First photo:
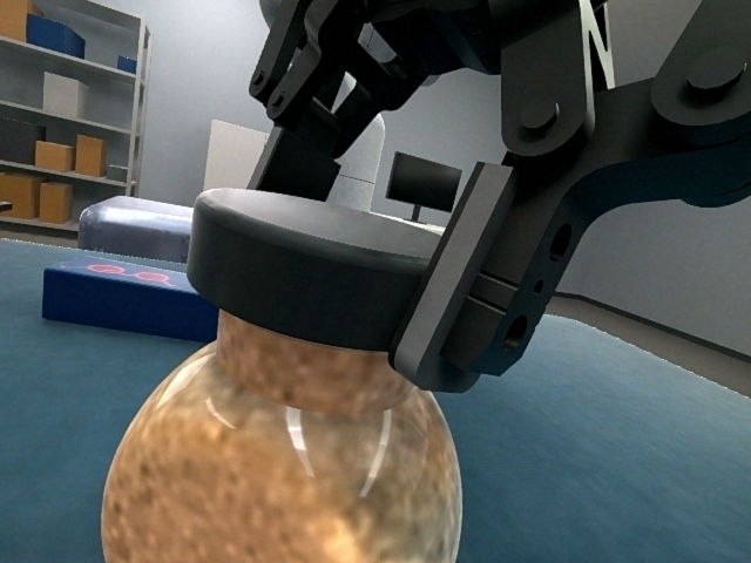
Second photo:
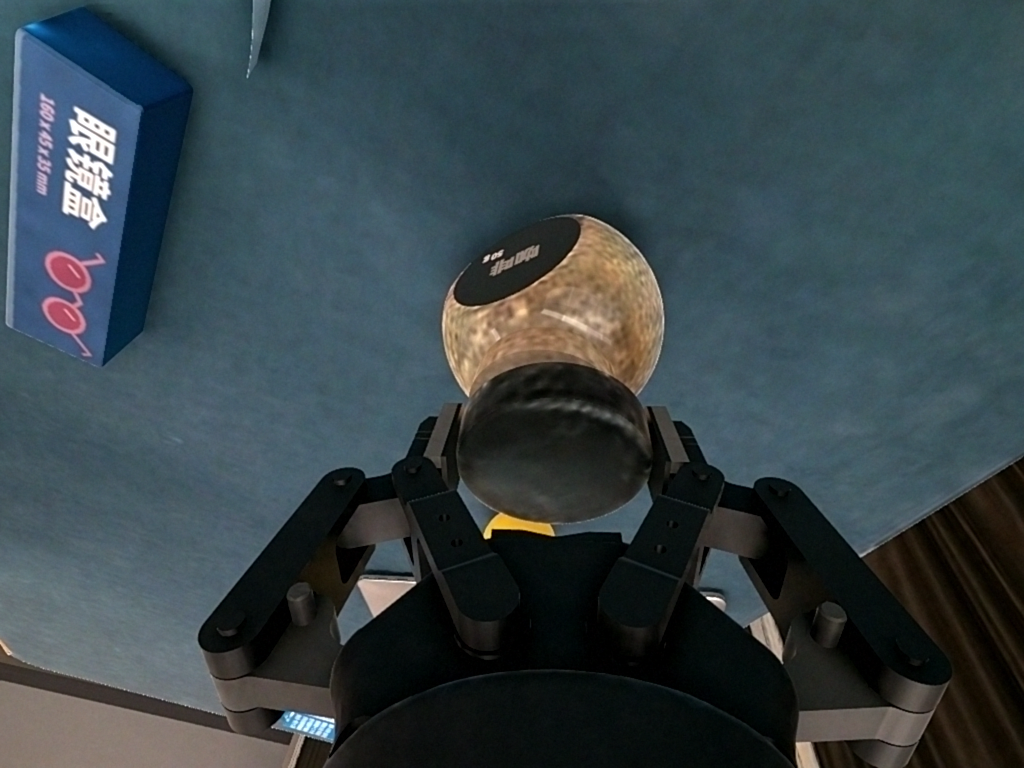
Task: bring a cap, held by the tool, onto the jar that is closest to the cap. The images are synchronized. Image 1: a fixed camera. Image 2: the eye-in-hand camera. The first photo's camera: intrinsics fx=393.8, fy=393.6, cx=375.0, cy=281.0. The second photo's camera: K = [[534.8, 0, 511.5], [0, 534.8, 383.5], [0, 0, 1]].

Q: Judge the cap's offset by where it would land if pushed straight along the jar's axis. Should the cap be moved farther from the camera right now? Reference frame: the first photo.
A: Yes
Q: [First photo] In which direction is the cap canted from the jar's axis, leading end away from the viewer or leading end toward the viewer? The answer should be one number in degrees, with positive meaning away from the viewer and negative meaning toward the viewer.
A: 3
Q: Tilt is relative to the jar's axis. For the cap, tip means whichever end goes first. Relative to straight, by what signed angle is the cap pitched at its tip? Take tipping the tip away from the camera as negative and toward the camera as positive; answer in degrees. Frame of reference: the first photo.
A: -3°
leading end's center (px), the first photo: (333, 287)
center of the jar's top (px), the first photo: (331, 308)
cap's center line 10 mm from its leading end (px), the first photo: (341, 248)
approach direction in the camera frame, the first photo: [-0.21, 0.96, 0.20]
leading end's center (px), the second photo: (553, 432)
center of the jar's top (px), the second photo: (543, 410)
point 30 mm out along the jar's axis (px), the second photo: (536, 475)
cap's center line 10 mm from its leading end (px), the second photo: (553, 454)
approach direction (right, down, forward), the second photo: [0.11, -0.64, 0.76]
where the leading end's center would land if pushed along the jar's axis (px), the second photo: (554, 419)
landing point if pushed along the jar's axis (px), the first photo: (327, 314)
